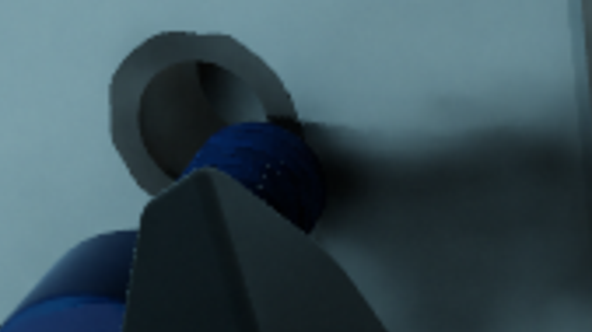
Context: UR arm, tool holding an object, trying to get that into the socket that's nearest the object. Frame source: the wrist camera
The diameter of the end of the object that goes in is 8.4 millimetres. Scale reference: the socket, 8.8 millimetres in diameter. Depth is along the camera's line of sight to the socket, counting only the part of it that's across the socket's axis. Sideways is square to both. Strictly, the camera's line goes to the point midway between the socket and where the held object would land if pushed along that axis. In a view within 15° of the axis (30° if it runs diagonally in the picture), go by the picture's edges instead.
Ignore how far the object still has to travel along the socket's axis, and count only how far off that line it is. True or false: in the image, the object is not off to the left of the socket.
True

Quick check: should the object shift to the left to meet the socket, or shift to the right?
It should shift to the left.

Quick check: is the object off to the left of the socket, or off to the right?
It's off to the right.
